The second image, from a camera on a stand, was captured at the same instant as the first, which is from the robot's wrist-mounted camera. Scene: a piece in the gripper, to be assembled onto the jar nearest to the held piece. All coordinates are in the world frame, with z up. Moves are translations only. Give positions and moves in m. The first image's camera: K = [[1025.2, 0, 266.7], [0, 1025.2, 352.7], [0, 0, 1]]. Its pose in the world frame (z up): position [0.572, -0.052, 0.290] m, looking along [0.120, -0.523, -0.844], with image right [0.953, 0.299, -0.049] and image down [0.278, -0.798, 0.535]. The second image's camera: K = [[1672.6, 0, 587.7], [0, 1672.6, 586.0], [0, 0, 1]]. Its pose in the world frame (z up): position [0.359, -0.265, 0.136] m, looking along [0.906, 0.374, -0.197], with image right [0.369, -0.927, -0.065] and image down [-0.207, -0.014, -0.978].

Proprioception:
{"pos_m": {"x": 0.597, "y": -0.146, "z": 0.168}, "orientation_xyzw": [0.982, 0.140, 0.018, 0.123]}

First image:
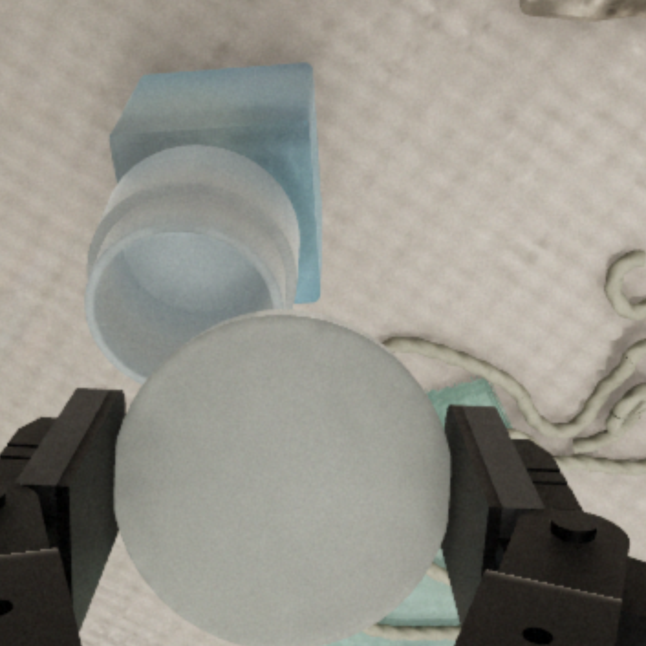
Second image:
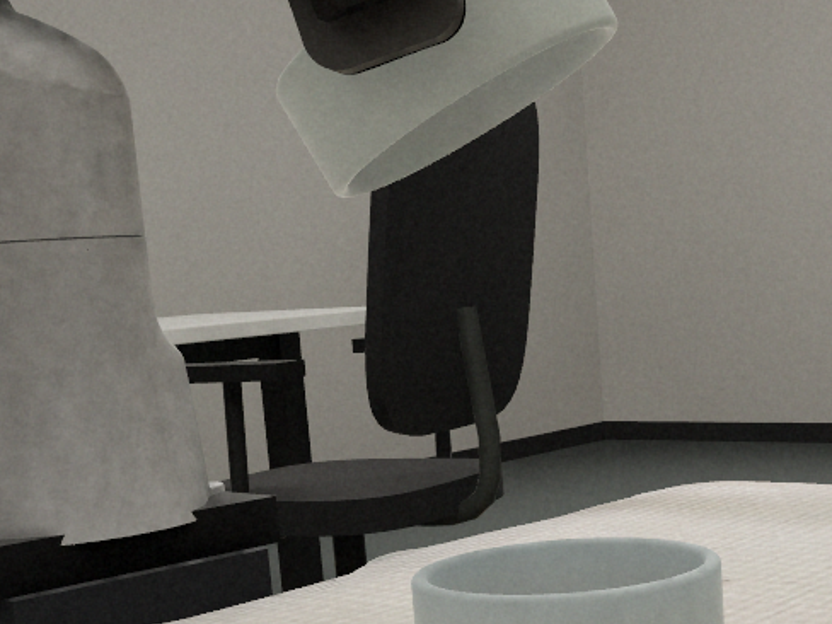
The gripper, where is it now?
{"x": 0.597, "y": -0.146, "z": 0.168}
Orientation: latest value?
[0.982, 0.140, 0.018, 0.123]
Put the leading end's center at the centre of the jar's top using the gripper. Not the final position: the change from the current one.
{"x": -0.020, "y": -0.018, "z": -0.066}
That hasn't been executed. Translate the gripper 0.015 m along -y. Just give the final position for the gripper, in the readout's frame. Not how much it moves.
{"x": 0.597, "y": -0.161, "z": 0.168}
